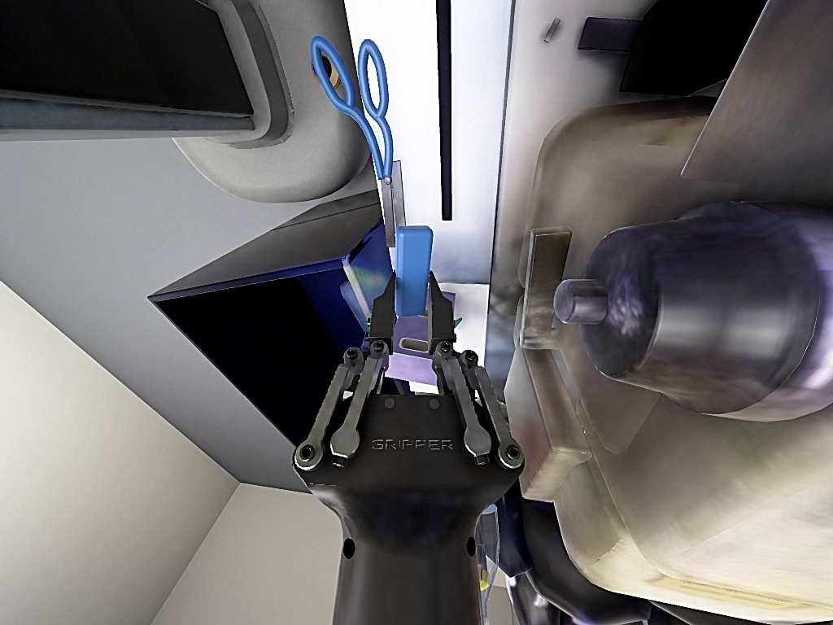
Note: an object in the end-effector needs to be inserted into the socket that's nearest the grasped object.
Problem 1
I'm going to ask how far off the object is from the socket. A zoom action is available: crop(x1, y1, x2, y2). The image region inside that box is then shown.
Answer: crop(280, 200, 480, 400)
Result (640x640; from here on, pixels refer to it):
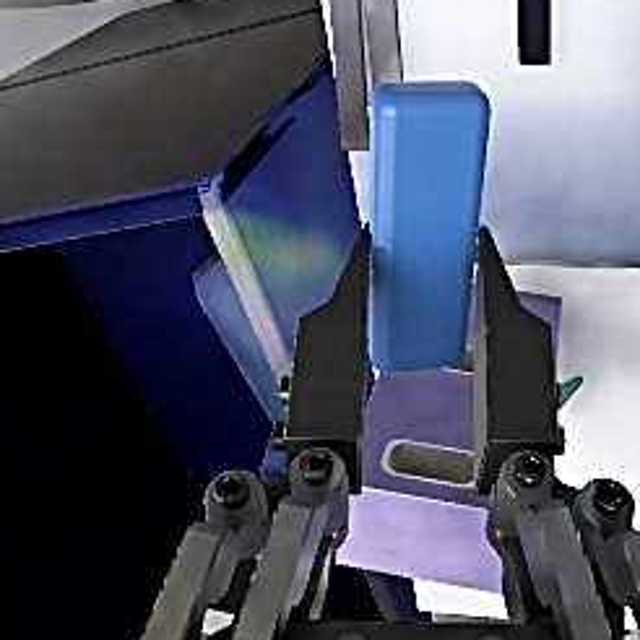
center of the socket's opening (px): (433,463)
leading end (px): (416,362)
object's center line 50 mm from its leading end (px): (428,172)
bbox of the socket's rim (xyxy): [388, 443, 477, 483]
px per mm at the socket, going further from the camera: 2.6
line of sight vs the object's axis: 51°
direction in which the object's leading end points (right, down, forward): [-0.06, 0.78, 0.63]
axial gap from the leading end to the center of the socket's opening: 33 mm
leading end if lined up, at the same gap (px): (444,365)
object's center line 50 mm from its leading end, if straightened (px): (433,170)
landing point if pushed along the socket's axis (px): (408,461)

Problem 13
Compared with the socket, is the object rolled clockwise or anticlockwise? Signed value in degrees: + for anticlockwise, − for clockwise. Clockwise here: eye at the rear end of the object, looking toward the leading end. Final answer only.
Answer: 24

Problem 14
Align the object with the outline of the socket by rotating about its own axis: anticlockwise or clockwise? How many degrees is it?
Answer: clockwise, 24°

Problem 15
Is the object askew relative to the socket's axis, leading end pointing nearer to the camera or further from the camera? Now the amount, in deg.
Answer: further, 2°

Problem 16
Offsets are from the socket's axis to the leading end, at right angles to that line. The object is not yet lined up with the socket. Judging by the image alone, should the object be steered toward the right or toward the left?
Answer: Toward the right

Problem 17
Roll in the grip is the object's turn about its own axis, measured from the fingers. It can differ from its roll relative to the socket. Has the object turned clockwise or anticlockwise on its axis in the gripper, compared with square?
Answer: anticlockwise
